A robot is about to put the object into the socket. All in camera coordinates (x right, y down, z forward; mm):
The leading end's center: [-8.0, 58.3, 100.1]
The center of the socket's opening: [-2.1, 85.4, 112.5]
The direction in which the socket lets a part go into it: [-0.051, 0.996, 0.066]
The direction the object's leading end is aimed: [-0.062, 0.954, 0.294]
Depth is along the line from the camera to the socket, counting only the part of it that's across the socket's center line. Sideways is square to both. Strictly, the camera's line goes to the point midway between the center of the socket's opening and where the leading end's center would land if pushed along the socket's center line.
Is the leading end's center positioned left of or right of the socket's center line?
left
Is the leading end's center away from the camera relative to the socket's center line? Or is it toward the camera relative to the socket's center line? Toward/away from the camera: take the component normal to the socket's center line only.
toward
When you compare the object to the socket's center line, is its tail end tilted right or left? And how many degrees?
right, 1°
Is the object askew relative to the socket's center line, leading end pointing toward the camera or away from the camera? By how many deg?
away, 13°
